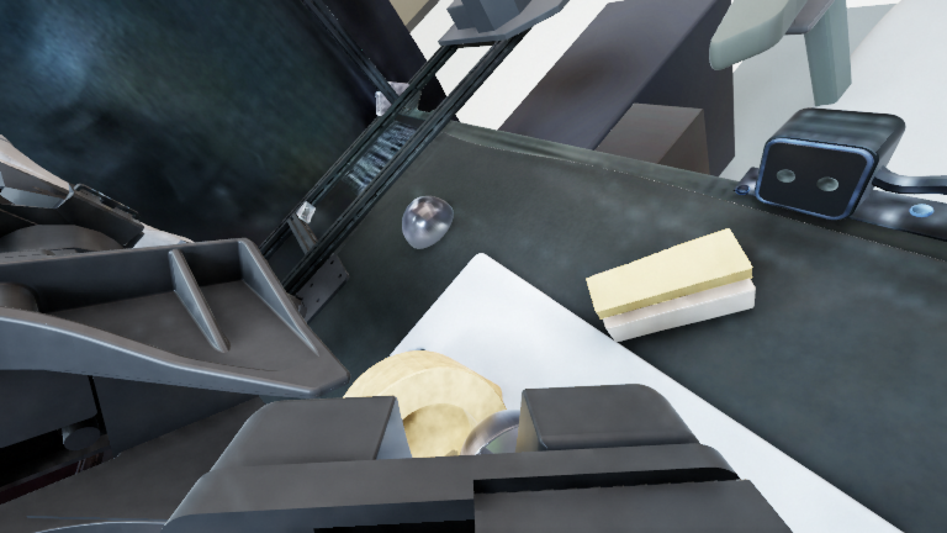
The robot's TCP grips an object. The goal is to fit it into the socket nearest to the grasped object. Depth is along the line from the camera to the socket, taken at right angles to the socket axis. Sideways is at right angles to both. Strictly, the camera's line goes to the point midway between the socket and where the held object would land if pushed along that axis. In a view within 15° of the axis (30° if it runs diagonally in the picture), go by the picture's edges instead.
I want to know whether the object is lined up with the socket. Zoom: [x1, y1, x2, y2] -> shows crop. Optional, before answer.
[300, 223, 610, 533]
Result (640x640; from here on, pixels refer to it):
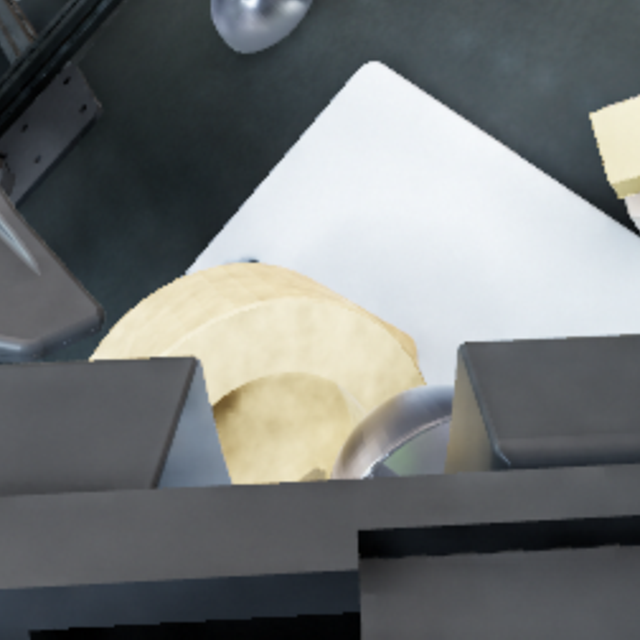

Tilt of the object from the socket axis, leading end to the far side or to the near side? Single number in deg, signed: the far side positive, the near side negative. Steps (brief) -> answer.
If it were straight, the object would be seen about 39° from end-on
It's seen about 46° from end-on
Its rear end leans 46 - 39 = 7° to the far side, so its leading end points to the near side
Answer: -7

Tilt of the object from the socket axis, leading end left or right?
Right

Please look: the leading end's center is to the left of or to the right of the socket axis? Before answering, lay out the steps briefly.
Leading end at [403, 433], socket at [276, 489]
Gap along the axis ≈ 11.8 mm
Pushed straight in, it lands at [379, 411]
Its miss has a component of 128.7 px right
Scale that way ≈ 4.59 px/mm
Offset = 128.7 / 4.59 = 28.0 mm
Answer: Right

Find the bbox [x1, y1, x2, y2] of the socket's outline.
[158, 372, 379, 609]

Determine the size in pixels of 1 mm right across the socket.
4.9

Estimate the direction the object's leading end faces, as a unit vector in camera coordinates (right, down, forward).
[-0.33, -0.26, 0.91]

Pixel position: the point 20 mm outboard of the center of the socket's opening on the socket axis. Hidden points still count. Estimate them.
[310, 540]

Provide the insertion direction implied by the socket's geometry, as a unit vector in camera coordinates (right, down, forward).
[-0.44, -0.01, 0.90]

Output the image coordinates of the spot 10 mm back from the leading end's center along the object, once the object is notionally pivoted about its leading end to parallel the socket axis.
[426, 453]

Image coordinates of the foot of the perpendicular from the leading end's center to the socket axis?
[295, 518]
